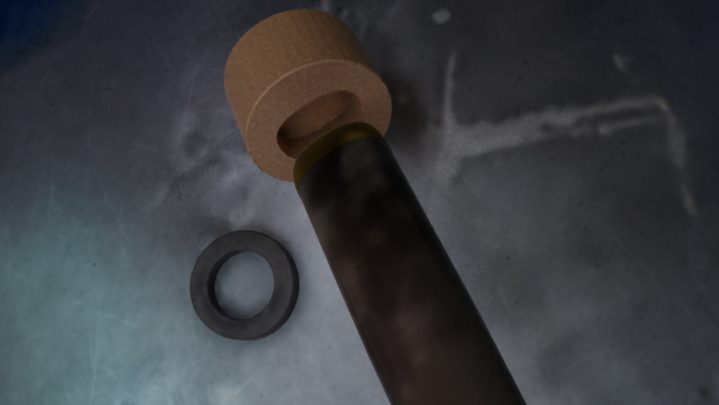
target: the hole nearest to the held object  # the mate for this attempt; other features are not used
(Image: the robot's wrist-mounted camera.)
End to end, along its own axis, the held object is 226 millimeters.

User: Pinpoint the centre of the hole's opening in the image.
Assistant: (320, 125)
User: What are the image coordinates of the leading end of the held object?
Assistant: (335, 153)
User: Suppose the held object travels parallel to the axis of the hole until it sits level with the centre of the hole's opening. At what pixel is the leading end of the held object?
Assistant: (306, 94)
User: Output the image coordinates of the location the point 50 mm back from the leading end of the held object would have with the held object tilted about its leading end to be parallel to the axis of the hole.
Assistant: (395, 272)
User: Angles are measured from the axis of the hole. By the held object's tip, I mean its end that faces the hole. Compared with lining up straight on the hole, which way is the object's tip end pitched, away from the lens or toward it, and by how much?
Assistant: Away from the lens, 5°
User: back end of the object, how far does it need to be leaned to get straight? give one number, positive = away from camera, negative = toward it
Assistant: +5°
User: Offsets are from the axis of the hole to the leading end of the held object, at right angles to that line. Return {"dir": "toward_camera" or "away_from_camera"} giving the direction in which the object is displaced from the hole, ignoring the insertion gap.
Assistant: {"dir": "toward_camera"}
